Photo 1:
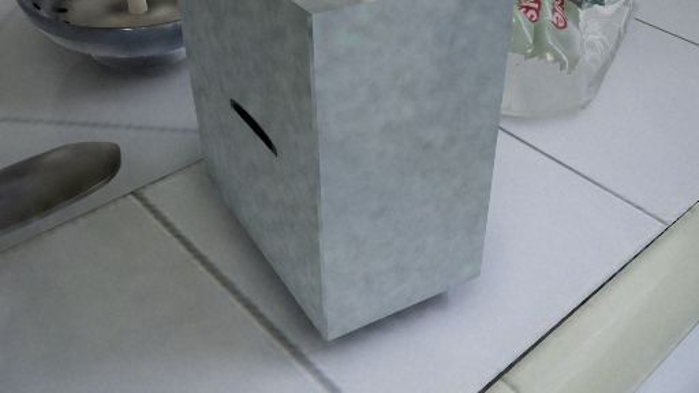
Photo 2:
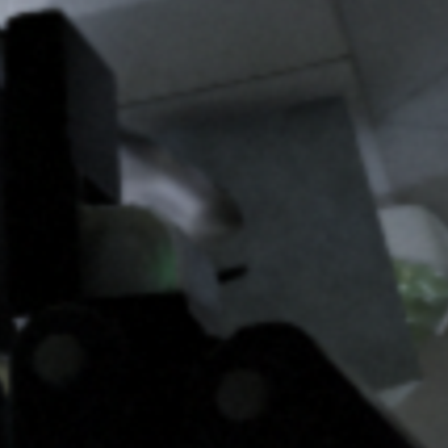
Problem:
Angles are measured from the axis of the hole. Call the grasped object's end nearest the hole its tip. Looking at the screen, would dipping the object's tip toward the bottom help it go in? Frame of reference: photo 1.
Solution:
Yes
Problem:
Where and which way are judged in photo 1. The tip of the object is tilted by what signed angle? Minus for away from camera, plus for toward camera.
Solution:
-12°
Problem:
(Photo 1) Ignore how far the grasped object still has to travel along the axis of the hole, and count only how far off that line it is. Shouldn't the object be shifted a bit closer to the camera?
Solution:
Yes
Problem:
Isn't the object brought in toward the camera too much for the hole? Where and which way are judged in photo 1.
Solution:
No
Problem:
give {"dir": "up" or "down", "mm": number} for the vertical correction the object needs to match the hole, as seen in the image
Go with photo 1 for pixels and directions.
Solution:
{"dir": "down", "mm": 2.7}
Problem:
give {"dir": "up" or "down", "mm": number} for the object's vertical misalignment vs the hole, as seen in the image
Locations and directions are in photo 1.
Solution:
{"dir": "up", "mm": 2.7}
